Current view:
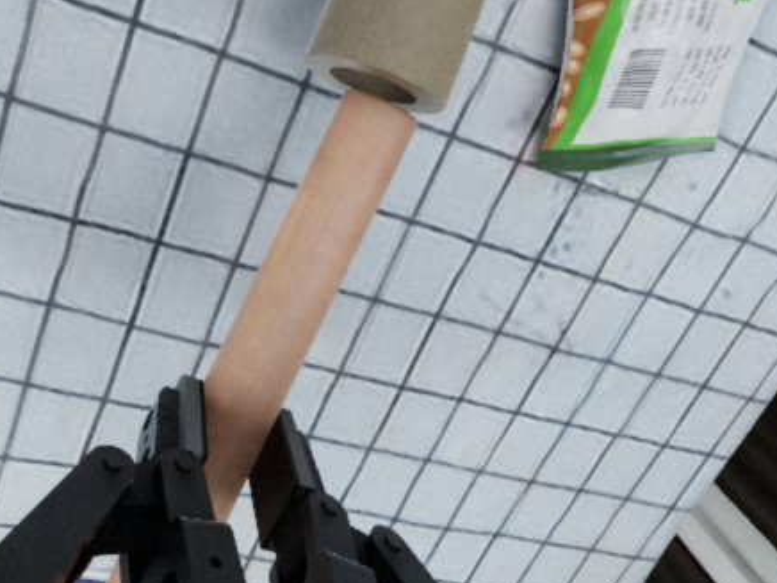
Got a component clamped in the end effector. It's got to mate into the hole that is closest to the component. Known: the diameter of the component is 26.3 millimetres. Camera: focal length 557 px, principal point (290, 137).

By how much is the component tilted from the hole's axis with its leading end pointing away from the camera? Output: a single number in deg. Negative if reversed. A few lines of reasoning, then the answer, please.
If it were straight, the component would be seen about 78° from end-on
It's seen about 82° from end-on
Its tail end leans 82 - 78 = 4° away from the camera, so its leading end points toward the camera
Final answer: -4

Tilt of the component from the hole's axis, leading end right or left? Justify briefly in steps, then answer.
Leading end at (382, 104)
50 mm back along its center line: (316, 241)
If it were straight, that would be at (328, 247)
The difference has a component of 13.6 px left
At about 3.11 px/mm, that's 13.6 / 3.11 = 4.4 mm
Its tail end leans asin(4.4 / 50) = 5° that way, so its leading end points right
Final answer: right
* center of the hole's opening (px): (372, 86)
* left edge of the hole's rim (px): (329, 70)
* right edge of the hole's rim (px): (416, 102)
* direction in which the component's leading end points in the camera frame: [0.44, -0.90, 0.01]
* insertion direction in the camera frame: [0.36, -0.93, 0.09]
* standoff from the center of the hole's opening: 3.3 mm
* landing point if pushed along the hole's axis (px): (386, 94)
